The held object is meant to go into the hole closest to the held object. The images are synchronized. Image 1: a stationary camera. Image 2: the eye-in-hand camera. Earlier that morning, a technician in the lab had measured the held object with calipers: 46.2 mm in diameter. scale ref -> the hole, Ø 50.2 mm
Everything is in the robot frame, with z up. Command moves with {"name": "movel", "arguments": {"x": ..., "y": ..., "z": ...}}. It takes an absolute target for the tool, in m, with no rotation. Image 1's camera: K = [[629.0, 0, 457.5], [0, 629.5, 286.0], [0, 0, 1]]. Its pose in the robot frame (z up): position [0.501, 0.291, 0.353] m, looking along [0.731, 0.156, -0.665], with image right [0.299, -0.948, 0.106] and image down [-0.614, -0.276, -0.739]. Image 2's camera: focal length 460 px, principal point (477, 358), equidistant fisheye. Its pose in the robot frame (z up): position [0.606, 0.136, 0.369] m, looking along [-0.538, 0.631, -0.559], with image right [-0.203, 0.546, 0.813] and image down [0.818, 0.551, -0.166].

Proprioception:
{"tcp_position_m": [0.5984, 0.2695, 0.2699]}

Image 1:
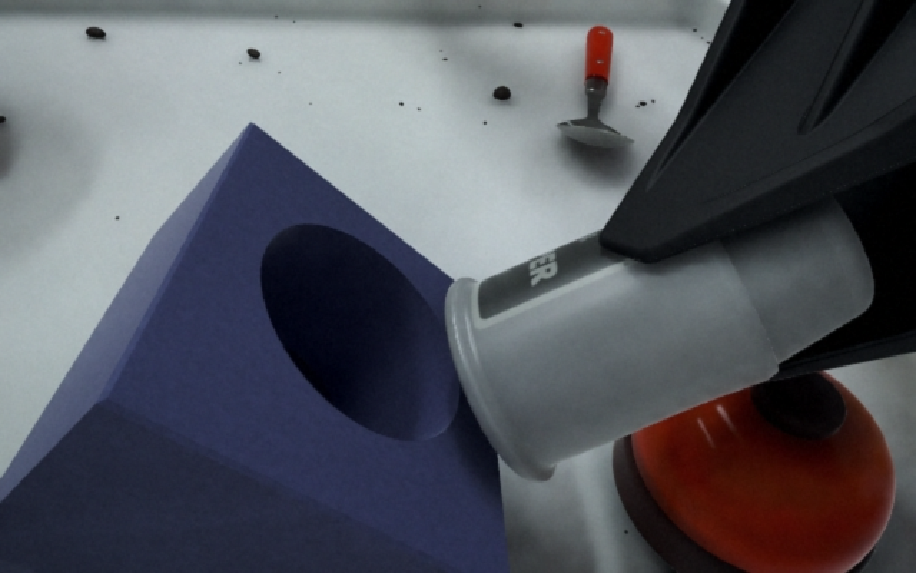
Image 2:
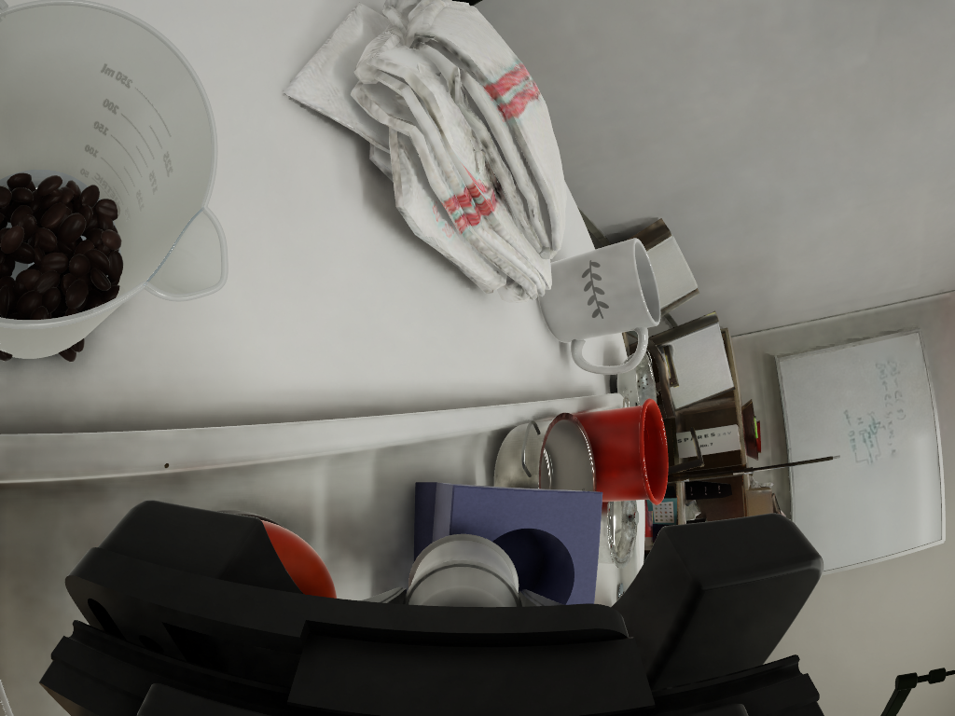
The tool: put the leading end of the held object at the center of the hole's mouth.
{"name": "movel", "arguments": {"x": 0.5899, "y": 0.2957, "z": 0.2839}}
